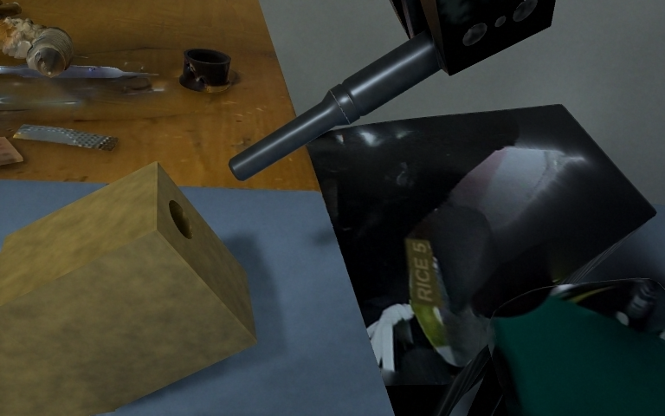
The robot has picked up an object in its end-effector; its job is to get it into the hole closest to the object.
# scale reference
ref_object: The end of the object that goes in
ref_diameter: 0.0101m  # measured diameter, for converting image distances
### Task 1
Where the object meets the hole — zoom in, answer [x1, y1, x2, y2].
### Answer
[70, 20, 390, 340]
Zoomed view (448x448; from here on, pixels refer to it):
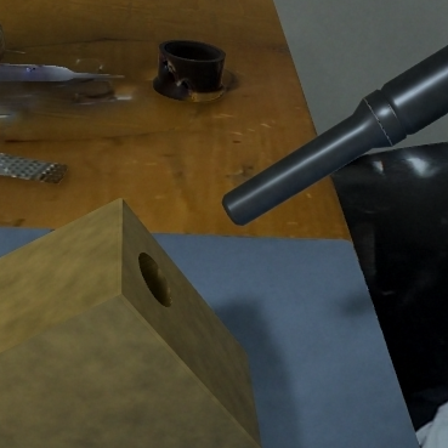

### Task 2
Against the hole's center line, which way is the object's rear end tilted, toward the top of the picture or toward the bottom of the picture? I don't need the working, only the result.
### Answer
Up

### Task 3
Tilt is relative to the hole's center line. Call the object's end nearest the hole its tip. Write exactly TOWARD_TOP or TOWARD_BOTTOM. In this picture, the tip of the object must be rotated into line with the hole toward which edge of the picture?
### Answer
TOWARD_TOP

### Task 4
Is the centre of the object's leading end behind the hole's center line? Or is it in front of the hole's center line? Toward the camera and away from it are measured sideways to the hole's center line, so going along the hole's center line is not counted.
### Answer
Behind
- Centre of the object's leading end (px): [229, 213]
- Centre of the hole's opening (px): [155, 279]
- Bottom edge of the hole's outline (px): [169, 306]
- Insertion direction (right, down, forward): [-0.90, 0.43, 0.08]
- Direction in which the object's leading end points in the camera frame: [-0.86, 0.51, 0.08]
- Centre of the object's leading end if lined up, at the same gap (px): [240, 238]
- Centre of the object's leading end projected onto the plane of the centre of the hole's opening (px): [146, 254]
